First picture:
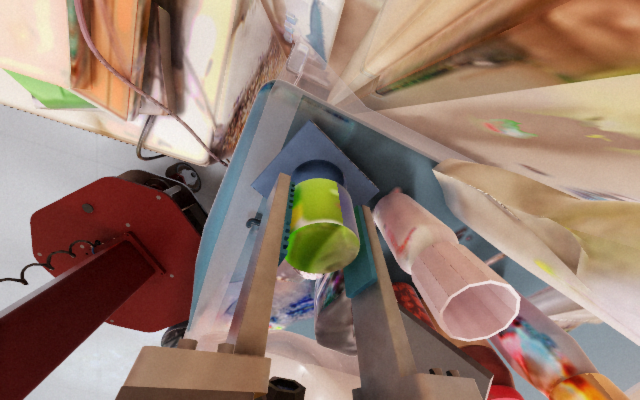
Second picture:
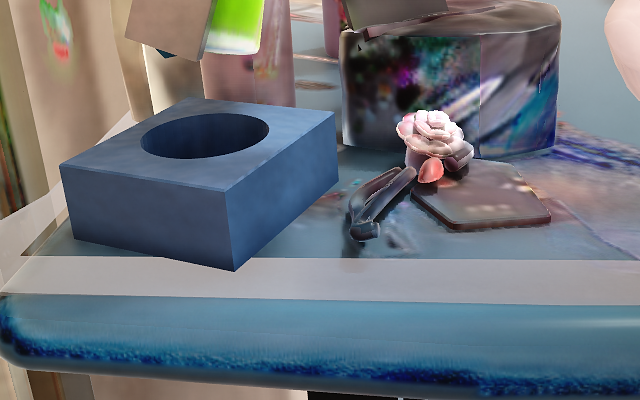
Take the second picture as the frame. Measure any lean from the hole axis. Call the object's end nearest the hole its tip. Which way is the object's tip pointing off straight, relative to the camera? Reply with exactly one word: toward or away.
toward

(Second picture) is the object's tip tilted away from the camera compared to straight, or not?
no

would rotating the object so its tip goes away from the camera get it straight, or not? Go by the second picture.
yes

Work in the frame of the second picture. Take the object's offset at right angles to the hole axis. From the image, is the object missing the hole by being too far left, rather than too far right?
No

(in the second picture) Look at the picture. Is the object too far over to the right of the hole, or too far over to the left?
right

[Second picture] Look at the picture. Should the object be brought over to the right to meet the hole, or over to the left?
left

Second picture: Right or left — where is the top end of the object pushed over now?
It is pushed over to the right.
